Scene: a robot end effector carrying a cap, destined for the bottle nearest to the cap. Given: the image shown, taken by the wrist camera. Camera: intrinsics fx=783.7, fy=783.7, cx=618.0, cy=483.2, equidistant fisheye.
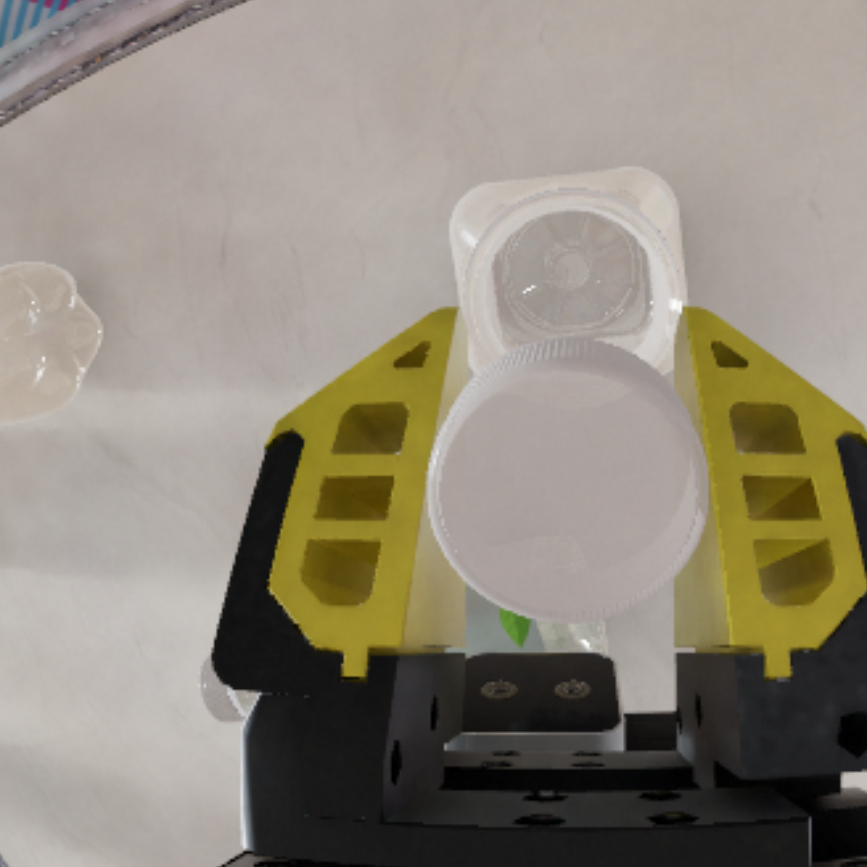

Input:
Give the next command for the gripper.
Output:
Tilt the cap's back end 2 deg toward the top of the picture, pivoting on its leading end. Shift the cap 0.08 cm right and 2.40 cm toward the top of the picture. Then slide it straight on.
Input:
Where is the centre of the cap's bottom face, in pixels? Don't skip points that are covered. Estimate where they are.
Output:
(568, 465)
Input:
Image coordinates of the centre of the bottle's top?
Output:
(571, 303)
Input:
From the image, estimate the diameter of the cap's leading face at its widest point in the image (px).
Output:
257 px
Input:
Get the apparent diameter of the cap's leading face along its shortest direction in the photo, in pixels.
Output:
242 px
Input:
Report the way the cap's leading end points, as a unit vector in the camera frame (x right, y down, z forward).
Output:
[-0.05, -0.35, 0.94]
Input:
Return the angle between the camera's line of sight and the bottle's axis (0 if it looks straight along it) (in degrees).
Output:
5 deg
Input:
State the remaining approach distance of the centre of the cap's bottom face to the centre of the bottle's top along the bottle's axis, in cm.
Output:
Unclear from nearly end-on: probably 0.50 to 1.90 cm. A side view would settle it.
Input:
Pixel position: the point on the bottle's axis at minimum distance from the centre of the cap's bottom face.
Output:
(572, 310)
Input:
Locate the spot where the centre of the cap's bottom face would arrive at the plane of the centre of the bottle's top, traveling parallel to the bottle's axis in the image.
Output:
(568, 445)
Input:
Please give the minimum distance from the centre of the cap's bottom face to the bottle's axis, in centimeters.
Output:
2.40 cm
